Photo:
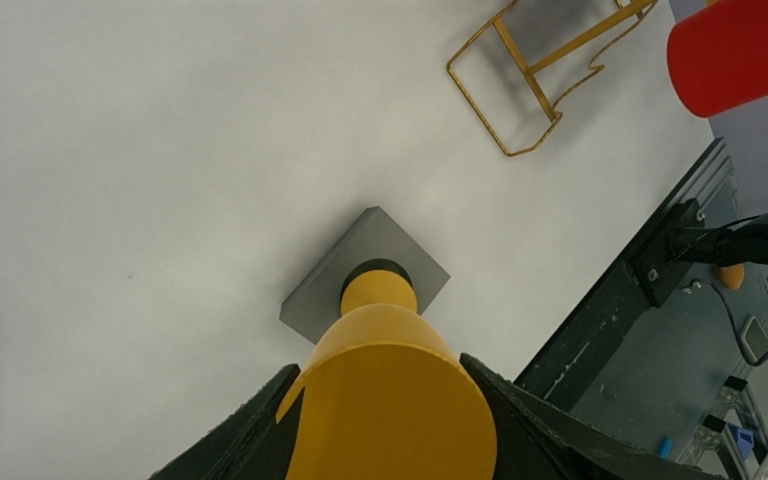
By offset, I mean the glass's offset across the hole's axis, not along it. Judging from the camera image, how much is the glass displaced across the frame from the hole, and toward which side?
3.4 mm toward the left
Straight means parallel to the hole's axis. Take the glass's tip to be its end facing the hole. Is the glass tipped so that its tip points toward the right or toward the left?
Its tip points toward the right.
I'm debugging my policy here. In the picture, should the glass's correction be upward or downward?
Upward
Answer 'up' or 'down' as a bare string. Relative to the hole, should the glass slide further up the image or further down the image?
up
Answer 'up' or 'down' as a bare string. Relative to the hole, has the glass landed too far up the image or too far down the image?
down
